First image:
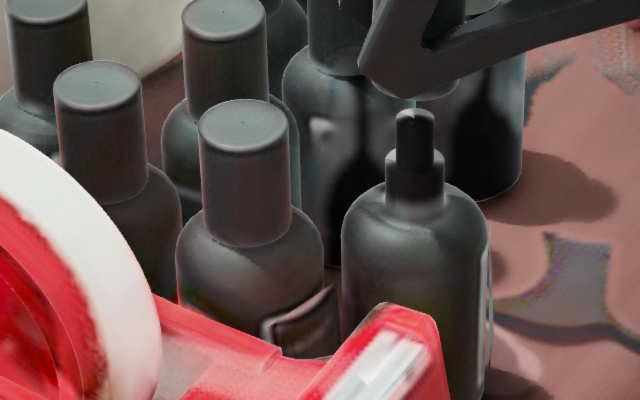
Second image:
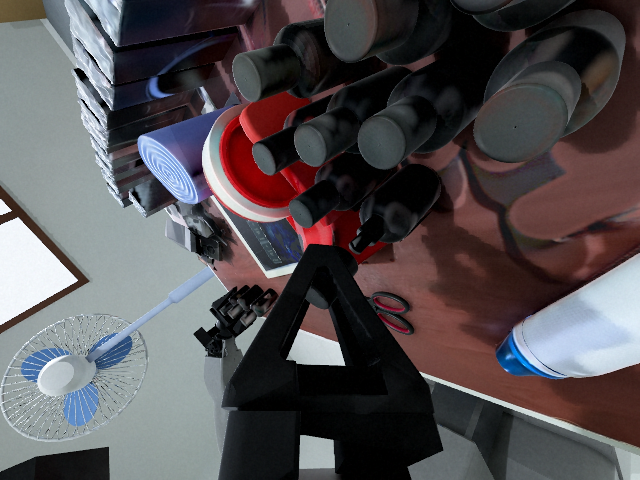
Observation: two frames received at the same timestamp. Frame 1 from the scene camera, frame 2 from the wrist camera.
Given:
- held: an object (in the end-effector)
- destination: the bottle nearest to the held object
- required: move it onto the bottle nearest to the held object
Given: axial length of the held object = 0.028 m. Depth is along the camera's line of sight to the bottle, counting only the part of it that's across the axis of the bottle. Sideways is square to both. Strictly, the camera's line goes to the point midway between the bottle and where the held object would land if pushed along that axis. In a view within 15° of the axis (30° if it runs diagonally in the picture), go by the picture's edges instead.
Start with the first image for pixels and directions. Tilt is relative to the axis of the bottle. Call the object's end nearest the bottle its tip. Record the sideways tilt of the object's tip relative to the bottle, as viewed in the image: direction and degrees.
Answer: Left, 3°
